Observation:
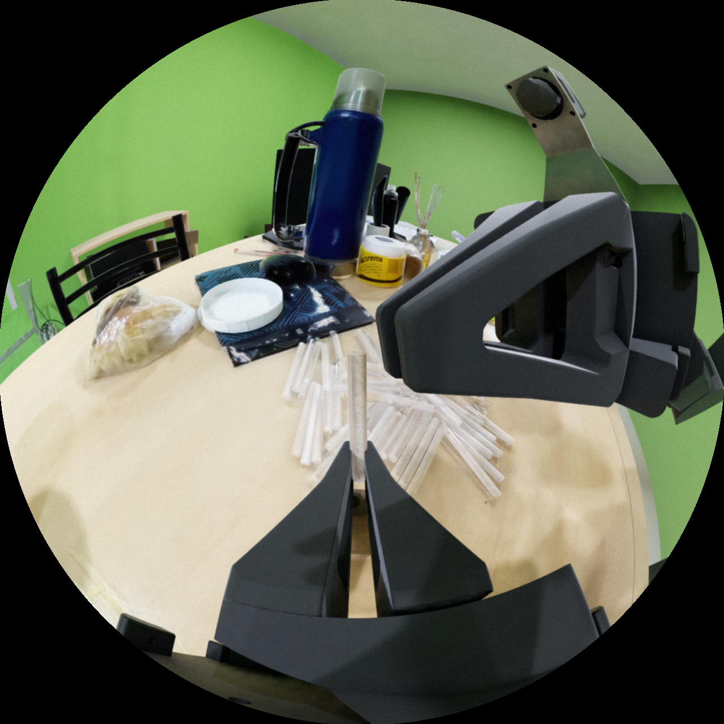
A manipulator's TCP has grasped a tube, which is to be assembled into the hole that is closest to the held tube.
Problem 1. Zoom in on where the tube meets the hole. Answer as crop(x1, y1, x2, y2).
crop(290, 390, 420, 520)
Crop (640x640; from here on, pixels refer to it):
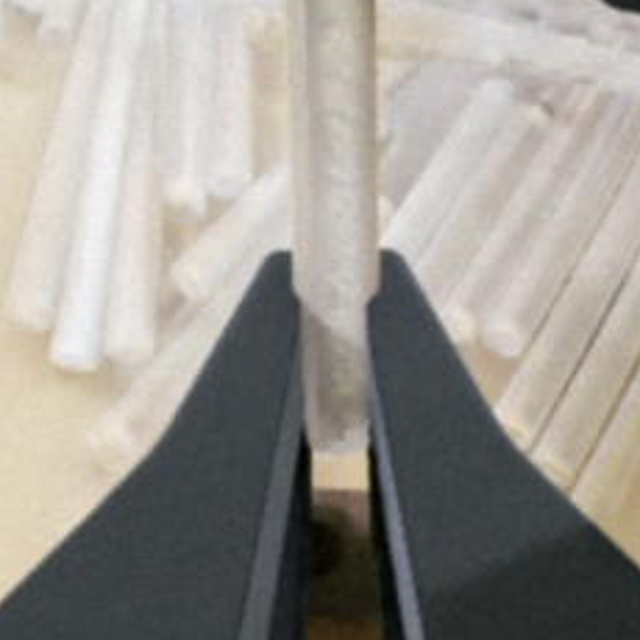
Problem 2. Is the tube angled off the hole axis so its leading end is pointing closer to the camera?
Yes
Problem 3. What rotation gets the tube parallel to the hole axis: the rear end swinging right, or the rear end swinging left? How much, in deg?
Right, 1°
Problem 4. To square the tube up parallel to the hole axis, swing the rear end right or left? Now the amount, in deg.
Right, 1°
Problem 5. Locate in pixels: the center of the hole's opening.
x=305, y=548
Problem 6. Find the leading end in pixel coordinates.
x=340, y=433
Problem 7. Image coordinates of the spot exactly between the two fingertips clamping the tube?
x=335, y=298
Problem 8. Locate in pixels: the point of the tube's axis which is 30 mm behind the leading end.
x=332, y=123
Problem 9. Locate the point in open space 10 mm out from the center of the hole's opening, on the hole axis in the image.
x=303, y=476
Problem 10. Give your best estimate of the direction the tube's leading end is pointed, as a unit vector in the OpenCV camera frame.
[0.02, 0.97, 0.23]
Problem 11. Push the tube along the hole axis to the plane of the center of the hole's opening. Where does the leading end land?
x=339, y=546
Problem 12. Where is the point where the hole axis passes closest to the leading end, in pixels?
x=303, y=435
